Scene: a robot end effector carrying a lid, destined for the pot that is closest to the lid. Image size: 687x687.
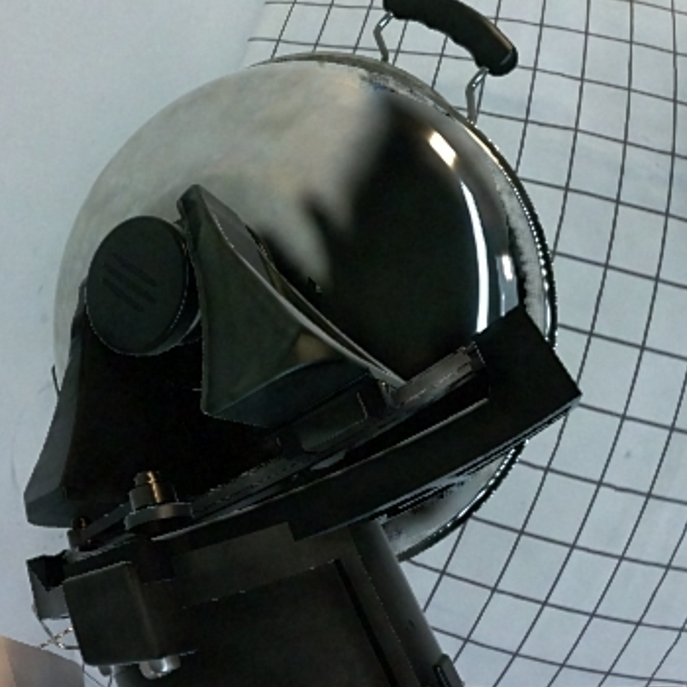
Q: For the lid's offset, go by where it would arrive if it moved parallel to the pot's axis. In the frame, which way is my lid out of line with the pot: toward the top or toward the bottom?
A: bottom

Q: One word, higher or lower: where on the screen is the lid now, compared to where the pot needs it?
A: lower

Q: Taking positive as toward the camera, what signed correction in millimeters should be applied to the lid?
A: -34.2 mm

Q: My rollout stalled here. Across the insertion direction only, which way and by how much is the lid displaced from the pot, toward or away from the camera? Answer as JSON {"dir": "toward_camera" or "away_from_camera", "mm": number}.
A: {"dir": "toward_camera", "mm": 34.2}

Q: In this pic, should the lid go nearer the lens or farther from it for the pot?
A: Farther
